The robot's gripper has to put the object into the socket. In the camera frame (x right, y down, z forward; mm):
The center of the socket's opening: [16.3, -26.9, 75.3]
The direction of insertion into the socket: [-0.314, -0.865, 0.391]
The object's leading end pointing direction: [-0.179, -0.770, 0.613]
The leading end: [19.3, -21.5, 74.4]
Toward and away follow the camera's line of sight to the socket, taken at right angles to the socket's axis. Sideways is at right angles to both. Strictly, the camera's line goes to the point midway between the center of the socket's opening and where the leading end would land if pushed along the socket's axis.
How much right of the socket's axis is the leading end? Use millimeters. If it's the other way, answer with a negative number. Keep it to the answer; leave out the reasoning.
0.3
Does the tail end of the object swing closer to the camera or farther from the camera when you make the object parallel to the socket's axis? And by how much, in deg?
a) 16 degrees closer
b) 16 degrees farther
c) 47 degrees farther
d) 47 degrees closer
b
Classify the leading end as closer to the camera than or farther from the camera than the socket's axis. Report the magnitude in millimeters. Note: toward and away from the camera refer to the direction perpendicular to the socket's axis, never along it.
1.8 mm farther
